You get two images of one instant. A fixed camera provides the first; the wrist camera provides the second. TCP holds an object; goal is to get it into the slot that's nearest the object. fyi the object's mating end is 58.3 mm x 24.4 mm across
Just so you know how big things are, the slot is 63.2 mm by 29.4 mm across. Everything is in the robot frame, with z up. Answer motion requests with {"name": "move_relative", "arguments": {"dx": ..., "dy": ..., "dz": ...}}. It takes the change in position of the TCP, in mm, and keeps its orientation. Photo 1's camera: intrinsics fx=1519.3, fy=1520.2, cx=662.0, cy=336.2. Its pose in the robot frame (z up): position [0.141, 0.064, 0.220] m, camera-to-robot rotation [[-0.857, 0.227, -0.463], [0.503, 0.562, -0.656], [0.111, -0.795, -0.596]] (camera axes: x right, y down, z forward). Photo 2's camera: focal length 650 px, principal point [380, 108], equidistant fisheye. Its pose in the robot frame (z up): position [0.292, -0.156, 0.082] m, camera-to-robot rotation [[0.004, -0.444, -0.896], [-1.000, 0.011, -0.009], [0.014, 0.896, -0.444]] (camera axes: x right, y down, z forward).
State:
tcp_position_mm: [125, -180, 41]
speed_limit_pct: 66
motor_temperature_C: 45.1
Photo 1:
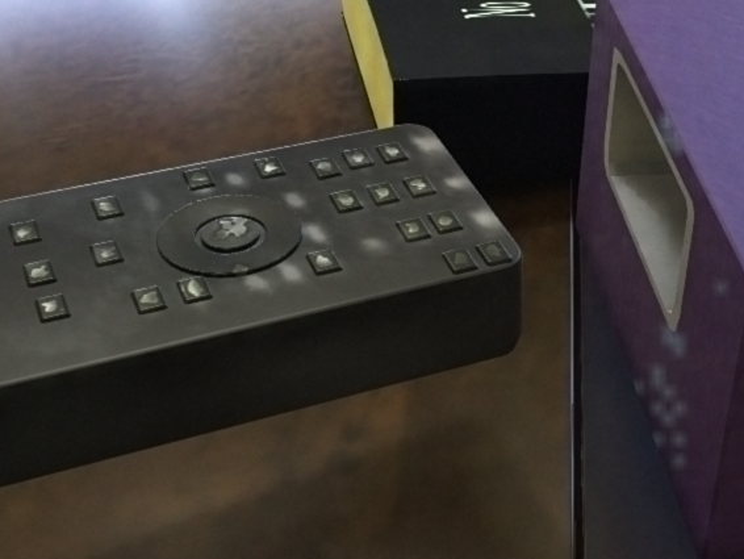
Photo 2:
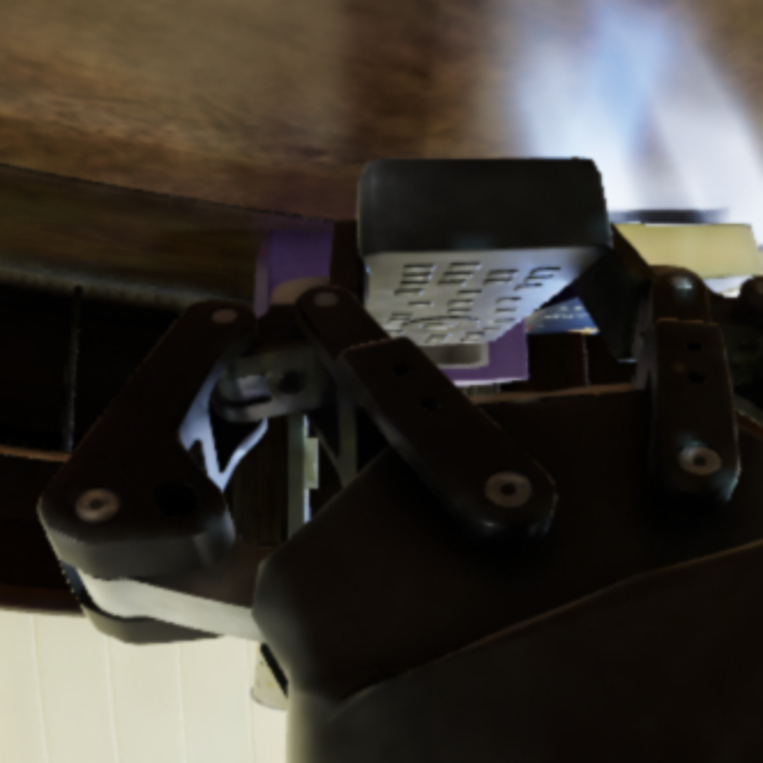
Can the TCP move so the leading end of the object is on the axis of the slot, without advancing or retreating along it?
{"name": "move_relative", "arguments": {"dx": -4, "dy": -12, "dz": 2}}
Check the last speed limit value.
66%
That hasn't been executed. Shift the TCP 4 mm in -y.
{"name": "move_relative", "arguments": {"dx": 0, "dy": -4, "dz": 0}}
